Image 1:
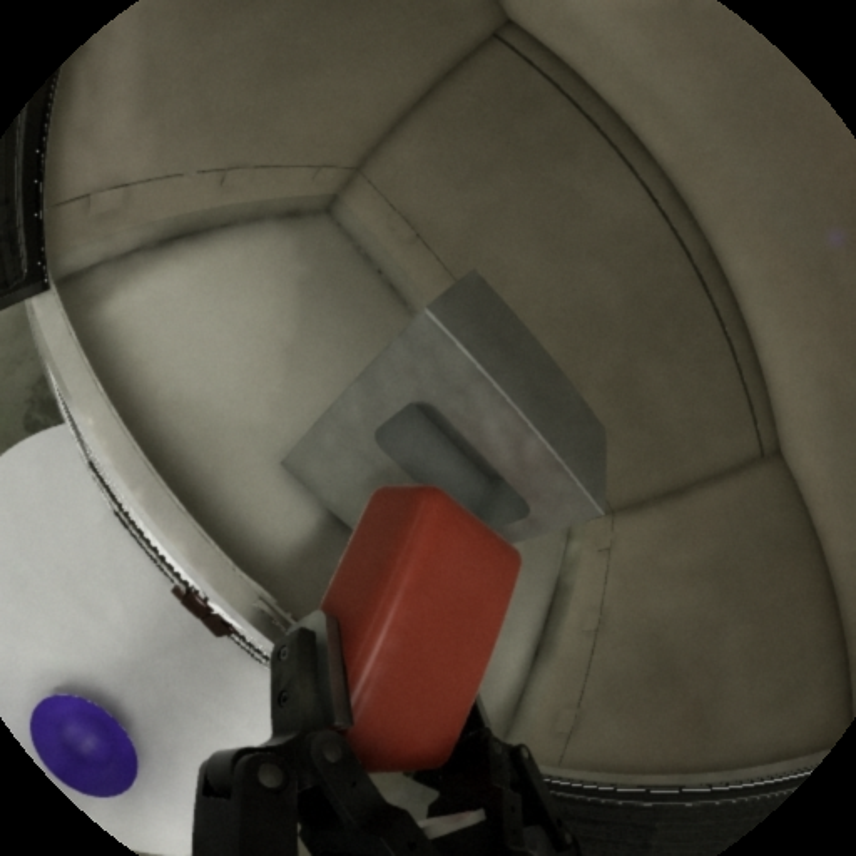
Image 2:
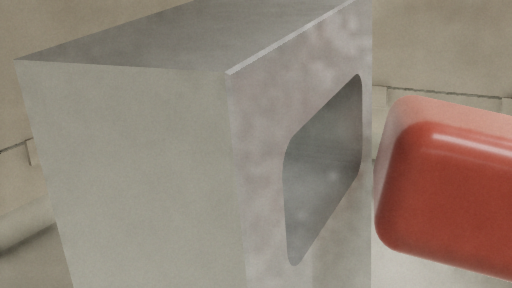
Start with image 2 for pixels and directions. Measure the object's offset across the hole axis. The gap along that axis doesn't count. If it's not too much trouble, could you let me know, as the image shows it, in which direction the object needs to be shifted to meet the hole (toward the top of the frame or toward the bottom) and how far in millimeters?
Toward the bottom of the frame, 2.8 mm

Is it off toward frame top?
Yes

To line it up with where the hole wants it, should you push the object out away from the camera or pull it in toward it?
Pull in

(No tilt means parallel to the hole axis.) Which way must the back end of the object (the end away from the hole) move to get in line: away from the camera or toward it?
Toward it

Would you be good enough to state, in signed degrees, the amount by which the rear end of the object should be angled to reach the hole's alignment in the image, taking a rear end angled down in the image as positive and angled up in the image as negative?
-6°

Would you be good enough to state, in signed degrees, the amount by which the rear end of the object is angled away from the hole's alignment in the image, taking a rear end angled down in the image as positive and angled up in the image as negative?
+6°

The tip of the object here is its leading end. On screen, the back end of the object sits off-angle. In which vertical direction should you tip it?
Up
